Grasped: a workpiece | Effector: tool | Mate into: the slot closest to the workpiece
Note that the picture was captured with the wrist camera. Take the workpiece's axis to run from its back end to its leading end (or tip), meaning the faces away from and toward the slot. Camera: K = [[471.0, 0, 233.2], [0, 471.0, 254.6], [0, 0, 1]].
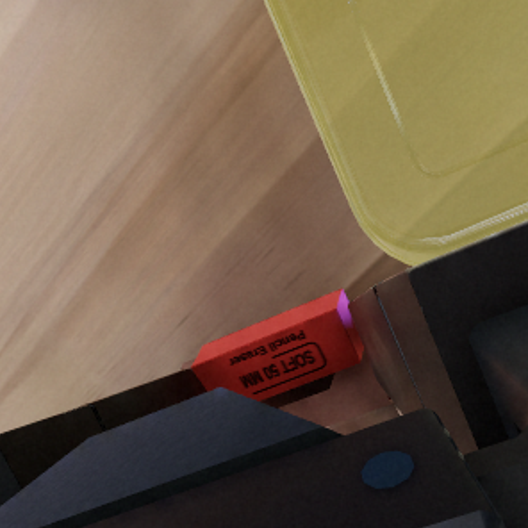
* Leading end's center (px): (294, 378)
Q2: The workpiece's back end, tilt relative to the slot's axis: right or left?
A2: Left
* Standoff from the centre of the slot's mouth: 2 mm
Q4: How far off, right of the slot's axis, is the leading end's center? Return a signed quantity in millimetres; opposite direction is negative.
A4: 11
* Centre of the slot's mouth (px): (261, 402)
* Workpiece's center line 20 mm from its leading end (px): (266, 328)
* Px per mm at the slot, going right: 3.6
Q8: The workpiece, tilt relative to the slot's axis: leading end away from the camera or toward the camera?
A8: Away
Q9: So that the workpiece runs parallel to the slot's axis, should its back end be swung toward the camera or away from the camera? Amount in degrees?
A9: Away, 13°
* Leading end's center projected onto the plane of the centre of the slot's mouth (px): (297, 385)
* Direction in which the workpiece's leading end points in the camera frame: [0.43, 0.77, 0.47]
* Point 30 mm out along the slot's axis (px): (215, 313)
